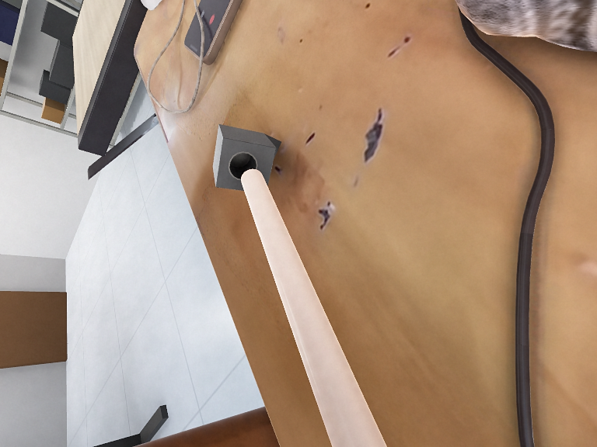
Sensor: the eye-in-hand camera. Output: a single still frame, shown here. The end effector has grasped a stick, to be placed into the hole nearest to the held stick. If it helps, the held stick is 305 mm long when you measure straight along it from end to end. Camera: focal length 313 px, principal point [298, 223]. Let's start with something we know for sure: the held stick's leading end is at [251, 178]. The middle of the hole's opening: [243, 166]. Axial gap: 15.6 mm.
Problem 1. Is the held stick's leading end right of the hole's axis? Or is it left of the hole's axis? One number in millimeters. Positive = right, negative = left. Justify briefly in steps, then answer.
Leading end at [251, 178], hole at [243, 166]
Gap along the axis ≈ 15.6 mm
Pushed straight in, it lands at [247, 169]
Its miss has a component of 3.0 px right
Scale that way ≈ 1.89 px/mm
Offset = 3.0 / 1.89 = 1.6 mm
Final answer: 1.6
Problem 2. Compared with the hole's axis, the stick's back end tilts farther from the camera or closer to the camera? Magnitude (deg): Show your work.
If it were straight, the stick would be seen about 21° from end-on
It's seen about 30° from end-on
Its back end leans 30 - 21 = 9° farther from the camera, so its leading end points closer to the camera
Final answer: farther, 9°
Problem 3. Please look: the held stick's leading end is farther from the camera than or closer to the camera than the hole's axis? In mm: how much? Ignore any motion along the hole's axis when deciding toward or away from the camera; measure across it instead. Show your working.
Leading end at [251, 178], hole at [243, 166]
Gap along the axis ≈ 15.6 mm
Pushed straight in, it lands at [247, 169]
Its miss has a component of 4.1 px farther from the camera
Scale that way ≈ 1.83 px/mm
Offset = 4.1 / 1.83 = 2.2 mm
Final answer: farther, 2.2 mm
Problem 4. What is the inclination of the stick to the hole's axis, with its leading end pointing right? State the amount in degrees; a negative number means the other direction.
0
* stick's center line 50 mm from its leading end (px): [279, 242]
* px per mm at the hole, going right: 1.9
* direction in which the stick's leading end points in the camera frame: [-0.32, -0.58, 0.75]
